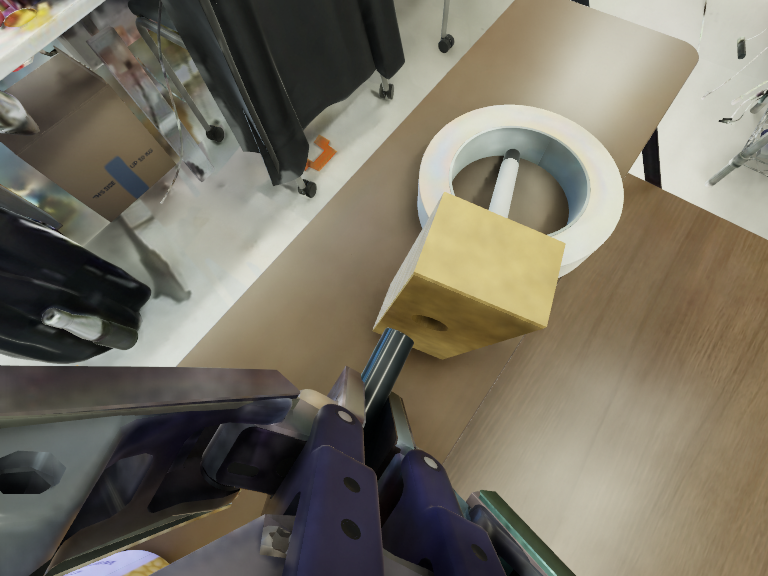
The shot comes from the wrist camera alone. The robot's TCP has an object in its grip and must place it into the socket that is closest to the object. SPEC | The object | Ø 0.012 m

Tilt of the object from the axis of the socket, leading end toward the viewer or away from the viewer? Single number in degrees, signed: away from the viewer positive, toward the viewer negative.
2
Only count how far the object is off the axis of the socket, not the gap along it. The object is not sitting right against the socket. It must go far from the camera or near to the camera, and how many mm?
Far from the camera, by 5.4 mm.
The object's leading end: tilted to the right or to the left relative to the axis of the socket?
right
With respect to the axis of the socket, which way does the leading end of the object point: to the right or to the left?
right
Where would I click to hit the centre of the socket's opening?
(429, 323)
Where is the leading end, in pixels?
(399, 335)
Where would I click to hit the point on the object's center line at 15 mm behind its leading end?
(381, 372)
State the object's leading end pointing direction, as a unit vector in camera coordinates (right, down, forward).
[0.45, -0.83, 0.34]
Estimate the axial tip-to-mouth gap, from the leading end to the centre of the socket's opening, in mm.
10.0
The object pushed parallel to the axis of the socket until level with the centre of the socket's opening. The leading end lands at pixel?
(408, 311)
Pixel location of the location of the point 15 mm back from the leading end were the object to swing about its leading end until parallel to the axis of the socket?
(385, 374)
